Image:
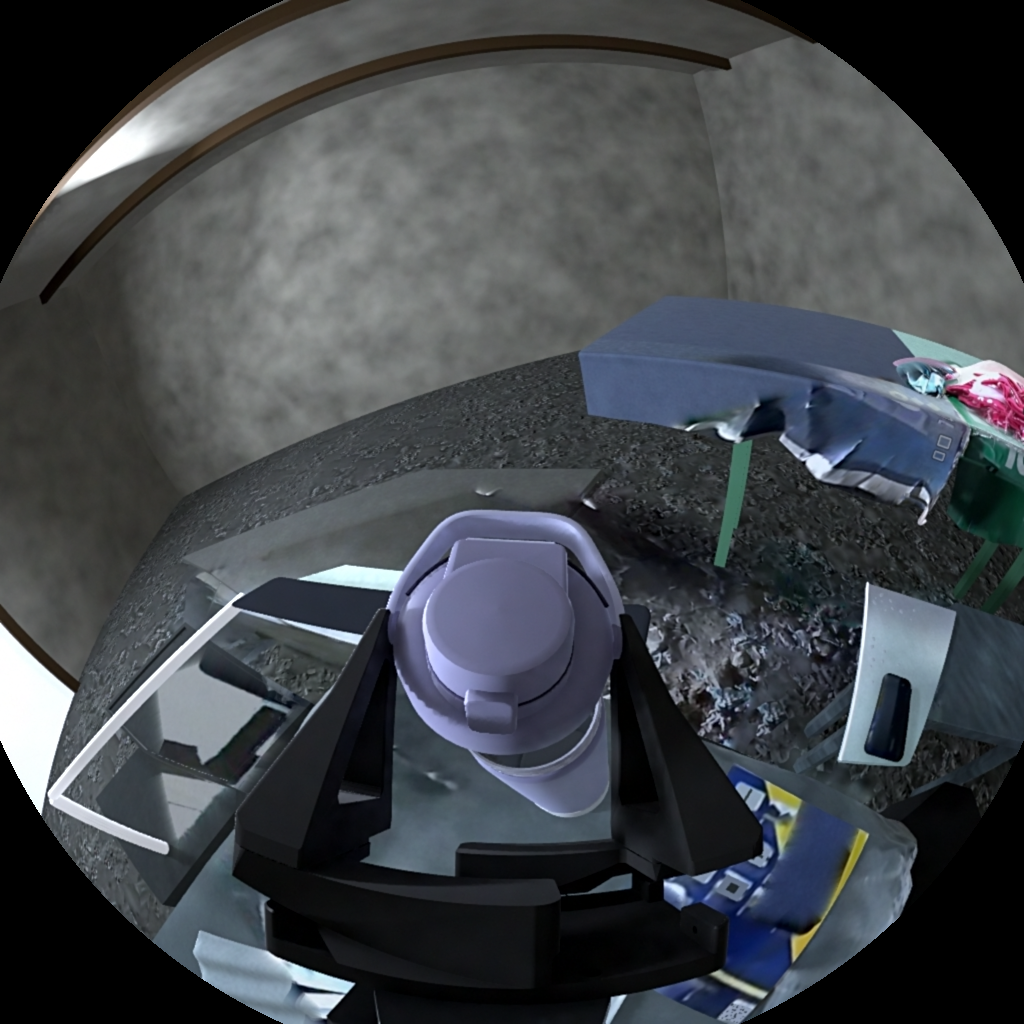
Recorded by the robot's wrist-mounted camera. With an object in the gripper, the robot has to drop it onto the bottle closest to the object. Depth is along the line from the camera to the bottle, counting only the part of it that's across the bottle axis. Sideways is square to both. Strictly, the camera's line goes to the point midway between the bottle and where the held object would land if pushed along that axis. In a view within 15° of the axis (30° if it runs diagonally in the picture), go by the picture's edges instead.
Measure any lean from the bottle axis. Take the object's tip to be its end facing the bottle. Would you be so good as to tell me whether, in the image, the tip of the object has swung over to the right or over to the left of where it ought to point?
It has swung 12° over to the left.

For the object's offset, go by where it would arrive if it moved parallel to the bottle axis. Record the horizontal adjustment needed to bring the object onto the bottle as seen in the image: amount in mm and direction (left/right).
0.7 mm left

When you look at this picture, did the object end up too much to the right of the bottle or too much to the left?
right

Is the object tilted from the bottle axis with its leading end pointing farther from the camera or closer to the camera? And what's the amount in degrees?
farther, 5 degrees

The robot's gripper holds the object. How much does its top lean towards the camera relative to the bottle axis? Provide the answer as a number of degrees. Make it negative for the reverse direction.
5
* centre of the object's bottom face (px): (504, 658)
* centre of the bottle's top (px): (524, 700)
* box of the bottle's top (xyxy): [454, 638, 601, 772]
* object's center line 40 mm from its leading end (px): (502, 585)
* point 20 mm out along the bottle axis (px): (514, 682)
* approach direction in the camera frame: [0.22, 0.75, 0.62]
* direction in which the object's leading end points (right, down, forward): [0.00, 0.77, 0.64]
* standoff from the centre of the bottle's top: 39.6 mm
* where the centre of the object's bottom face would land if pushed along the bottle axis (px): (526, 700)
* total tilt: 13 degrees
